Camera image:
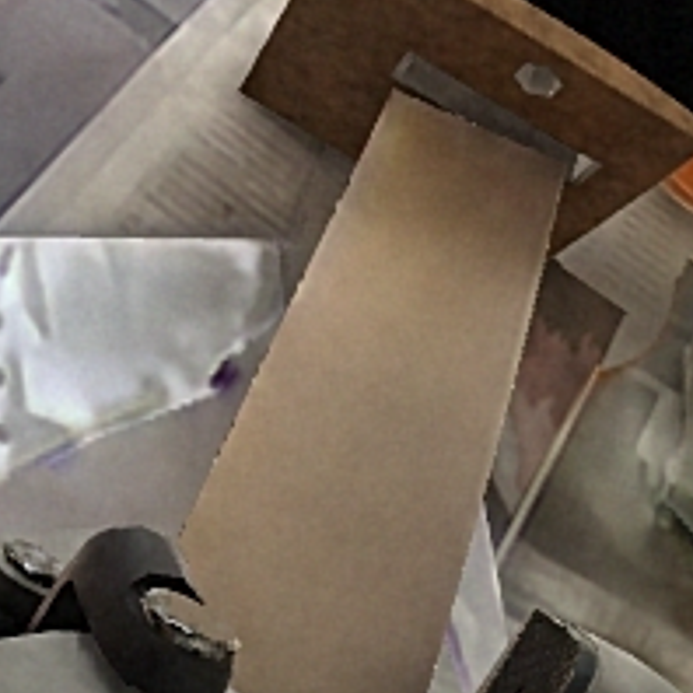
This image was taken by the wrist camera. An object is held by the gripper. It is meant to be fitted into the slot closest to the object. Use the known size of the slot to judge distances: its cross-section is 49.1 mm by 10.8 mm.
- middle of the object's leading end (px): (477, 134)
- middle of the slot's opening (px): (496, 121)
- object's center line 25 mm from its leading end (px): (453, 205)
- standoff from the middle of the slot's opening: 3.8 mm
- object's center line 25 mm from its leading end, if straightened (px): (443, 219)
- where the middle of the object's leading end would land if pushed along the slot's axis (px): (482, 122)
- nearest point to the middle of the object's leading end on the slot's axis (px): (491, 133)
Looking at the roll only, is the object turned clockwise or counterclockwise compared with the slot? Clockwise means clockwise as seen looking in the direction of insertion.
counterclockwise
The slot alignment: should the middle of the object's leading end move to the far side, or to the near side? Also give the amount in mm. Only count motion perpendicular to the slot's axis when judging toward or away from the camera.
near side, 2.5 mm
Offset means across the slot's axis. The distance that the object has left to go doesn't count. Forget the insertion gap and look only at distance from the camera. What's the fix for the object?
Move it toward the camera.
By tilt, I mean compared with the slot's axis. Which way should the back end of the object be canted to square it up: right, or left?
It should be canted left.
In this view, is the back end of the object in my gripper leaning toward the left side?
No
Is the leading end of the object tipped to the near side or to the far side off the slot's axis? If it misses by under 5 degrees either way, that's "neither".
far side
